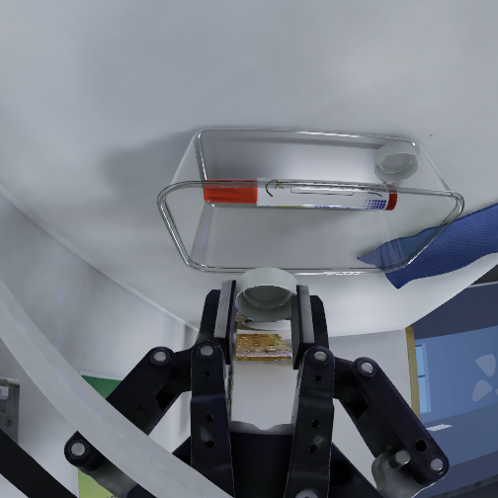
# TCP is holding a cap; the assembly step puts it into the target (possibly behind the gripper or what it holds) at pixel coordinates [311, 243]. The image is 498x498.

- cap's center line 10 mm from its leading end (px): (267, 303)
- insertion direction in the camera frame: [0.00, -0.87, 0.49]
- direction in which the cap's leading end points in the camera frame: [0.02, -0.65, 0.76]
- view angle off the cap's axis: 52°
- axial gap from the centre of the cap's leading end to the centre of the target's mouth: 31.7 mm
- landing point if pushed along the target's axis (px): (266, 232)
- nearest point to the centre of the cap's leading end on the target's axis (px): (315, 294)
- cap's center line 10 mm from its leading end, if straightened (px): (267, 306)
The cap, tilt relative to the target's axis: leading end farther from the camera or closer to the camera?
farther
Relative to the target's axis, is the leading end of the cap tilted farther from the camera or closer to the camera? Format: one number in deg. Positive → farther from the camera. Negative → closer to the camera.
20
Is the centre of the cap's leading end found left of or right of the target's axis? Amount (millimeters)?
left, 25.5 mm
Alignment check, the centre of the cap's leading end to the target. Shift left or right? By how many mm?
right, 25.5 mm
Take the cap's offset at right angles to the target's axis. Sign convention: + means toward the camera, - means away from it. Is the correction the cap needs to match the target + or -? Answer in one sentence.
The correction is -.
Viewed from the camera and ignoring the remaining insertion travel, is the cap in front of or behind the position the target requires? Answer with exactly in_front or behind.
in_front
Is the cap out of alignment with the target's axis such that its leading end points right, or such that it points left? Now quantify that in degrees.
left, 1°
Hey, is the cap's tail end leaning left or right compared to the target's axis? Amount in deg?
right, 1°
